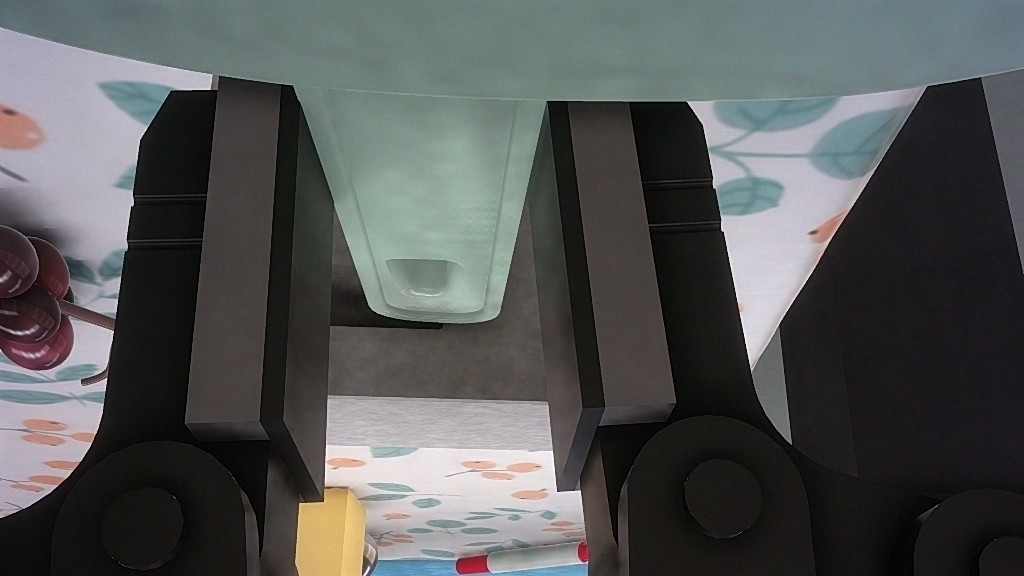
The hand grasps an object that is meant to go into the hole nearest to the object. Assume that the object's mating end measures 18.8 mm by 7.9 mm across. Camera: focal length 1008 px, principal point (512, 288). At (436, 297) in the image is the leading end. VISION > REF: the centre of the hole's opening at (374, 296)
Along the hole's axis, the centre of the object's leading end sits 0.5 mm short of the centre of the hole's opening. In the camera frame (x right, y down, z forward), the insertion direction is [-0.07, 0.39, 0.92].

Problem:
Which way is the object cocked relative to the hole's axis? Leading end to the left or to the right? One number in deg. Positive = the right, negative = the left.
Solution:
0

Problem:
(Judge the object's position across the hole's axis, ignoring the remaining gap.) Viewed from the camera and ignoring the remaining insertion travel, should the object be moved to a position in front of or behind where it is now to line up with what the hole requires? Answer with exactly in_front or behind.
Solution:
behind

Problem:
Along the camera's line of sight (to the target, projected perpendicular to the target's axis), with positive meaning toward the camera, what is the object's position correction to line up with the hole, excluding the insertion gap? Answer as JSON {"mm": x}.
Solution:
{"mm": -1.2}

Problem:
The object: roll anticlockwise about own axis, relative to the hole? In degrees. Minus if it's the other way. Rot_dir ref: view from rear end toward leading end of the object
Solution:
-1

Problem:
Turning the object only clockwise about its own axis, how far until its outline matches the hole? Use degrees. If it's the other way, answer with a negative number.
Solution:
-1

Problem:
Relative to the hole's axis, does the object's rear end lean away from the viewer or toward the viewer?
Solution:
toward

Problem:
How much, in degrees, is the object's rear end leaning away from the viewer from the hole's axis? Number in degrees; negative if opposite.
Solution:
-8

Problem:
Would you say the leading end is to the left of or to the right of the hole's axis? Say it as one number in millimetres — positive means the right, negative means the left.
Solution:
9.2

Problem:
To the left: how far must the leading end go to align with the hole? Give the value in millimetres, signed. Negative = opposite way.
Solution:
9.2

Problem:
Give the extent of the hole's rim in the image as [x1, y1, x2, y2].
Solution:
[300, 263, 445, 329]

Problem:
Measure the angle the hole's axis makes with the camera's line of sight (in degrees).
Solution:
23°

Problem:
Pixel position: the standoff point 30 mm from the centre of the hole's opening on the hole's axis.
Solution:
(360, 200)

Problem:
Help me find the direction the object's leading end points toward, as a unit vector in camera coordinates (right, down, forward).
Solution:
[-0.08, 0.27, 0.96]

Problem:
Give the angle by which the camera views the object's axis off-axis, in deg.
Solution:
15°

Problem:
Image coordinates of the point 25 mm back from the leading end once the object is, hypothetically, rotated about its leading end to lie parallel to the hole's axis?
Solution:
(436, 221)
